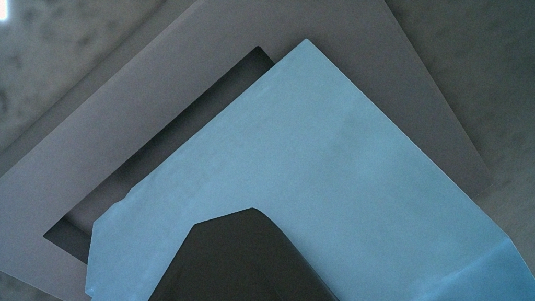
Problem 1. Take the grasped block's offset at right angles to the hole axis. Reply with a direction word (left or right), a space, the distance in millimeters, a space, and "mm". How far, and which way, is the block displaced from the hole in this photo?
right 9.6 mm

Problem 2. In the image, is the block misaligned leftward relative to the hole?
No

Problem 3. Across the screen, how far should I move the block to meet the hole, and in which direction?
9.6 mm to the left

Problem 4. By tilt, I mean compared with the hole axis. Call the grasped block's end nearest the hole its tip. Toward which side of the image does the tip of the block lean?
Right

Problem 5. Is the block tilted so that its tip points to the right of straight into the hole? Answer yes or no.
yes

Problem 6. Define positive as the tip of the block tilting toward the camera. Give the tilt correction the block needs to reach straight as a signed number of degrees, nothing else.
7

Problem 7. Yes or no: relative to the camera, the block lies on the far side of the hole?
No

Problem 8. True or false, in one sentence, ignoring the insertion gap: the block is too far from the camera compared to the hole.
False, it is not too far from the camera.
